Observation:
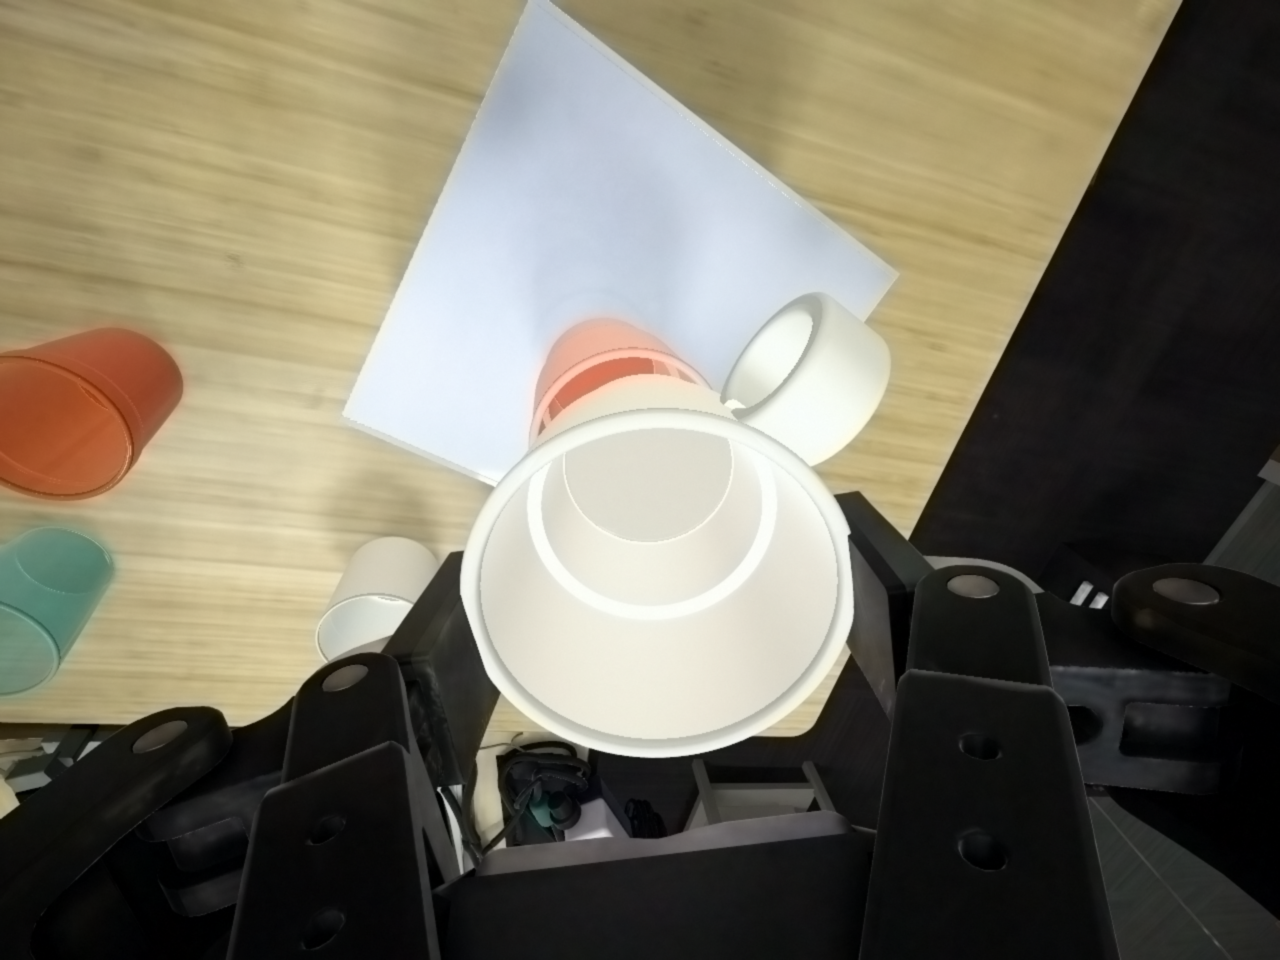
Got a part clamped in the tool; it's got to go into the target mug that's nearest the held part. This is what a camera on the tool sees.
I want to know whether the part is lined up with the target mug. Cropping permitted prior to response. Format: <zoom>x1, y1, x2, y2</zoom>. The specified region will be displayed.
<zoom>320, 190, 950, 820</zoom>
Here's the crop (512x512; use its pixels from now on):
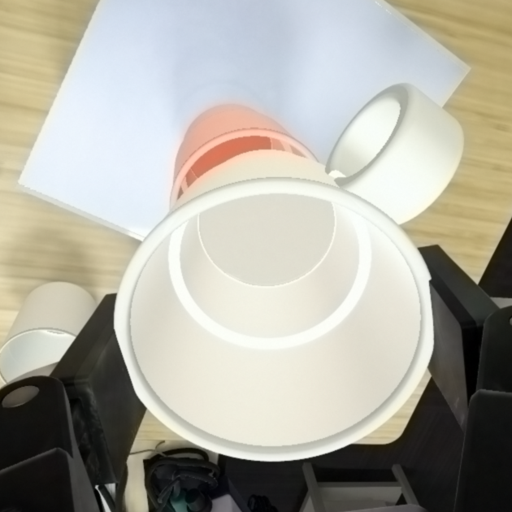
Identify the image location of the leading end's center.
[266, 222]
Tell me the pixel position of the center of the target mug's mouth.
[251, 207]
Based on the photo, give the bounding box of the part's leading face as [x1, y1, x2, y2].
[192, 148, 341, 289]
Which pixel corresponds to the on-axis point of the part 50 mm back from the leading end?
[273, 297]
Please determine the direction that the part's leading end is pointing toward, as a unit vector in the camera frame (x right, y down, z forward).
[-0.02, -0.36, 0.93]
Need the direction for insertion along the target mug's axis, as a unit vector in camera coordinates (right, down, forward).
[-0.18, -0.48, 0.86]
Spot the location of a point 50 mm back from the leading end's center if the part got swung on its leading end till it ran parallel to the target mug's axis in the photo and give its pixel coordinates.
[308, 322]
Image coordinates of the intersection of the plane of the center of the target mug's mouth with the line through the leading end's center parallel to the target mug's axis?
[247, 177]
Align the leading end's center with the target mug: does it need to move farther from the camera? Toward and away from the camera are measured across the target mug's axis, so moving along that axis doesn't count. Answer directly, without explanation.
yes
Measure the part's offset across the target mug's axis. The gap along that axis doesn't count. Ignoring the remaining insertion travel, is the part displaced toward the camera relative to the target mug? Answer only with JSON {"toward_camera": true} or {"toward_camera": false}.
{"toward_camera": true}
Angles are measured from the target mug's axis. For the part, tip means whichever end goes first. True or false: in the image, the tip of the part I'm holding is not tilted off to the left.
True
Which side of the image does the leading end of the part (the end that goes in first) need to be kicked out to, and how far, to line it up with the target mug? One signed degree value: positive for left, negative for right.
6°
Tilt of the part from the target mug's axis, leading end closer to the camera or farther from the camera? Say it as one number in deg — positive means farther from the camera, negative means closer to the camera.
11
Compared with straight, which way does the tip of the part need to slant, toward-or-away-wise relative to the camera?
Toward the camera
